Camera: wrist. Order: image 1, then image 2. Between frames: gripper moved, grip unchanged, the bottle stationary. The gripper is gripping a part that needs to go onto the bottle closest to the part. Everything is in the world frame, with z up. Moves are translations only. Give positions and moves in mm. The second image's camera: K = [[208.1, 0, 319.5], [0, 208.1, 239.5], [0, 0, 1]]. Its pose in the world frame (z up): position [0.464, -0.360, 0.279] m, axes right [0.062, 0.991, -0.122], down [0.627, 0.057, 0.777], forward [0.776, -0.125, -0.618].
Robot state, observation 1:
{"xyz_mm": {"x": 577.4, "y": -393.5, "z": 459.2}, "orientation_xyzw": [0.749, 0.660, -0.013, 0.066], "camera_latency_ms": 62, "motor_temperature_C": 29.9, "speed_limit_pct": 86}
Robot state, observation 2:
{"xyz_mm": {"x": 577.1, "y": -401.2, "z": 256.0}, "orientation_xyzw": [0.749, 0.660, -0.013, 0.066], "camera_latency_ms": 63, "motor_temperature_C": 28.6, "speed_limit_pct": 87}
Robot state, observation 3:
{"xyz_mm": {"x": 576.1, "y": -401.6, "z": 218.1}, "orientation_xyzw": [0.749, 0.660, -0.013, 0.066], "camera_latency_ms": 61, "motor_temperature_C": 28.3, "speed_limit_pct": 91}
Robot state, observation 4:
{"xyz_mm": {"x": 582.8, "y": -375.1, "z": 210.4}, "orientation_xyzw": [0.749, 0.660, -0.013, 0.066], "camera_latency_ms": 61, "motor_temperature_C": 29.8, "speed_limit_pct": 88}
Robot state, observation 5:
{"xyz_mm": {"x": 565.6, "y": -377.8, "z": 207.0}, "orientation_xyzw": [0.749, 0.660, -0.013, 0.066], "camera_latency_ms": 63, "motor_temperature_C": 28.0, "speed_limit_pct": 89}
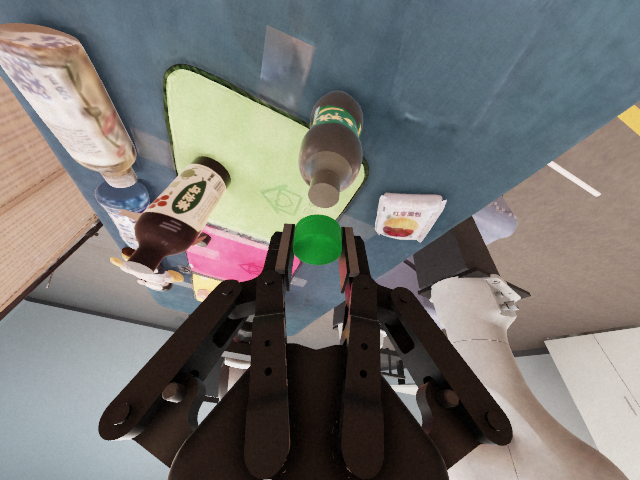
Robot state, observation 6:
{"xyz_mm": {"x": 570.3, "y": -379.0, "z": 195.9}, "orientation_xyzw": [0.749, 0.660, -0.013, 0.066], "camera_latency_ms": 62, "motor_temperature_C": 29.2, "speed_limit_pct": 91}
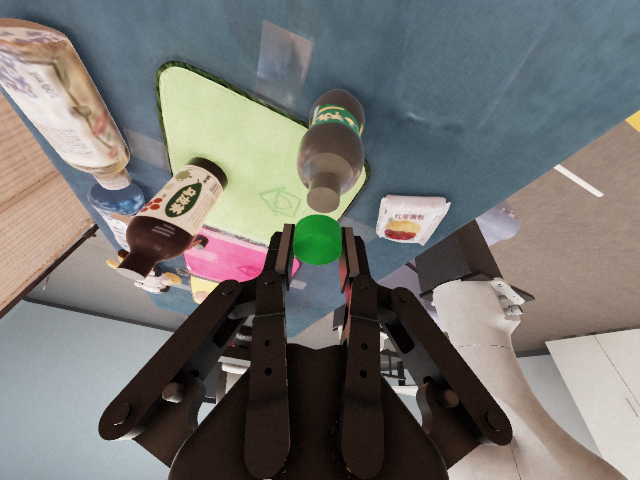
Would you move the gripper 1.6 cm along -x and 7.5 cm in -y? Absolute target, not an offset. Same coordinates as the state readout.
{"x": 554.3, "y": -454.0, "z": 195.9}

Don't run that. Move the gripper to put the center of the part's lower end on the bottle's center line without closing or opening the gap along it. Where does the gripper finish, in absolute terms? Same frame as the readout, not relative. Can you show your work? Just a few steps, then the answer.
Now at {"x": 570.3, "y": -379.0, "z": 195.9}
Move by {"x": 1.8, "y": -0.4, "z": 0.0}
x: 570.3 + 1.8 = 572.1
y: -379.0 - 0.4 = -379.4
z: 195.9 + 0.0 = 195.9
Final answer: {"x": 572.1, "y": -379.4, "z": 195.9}
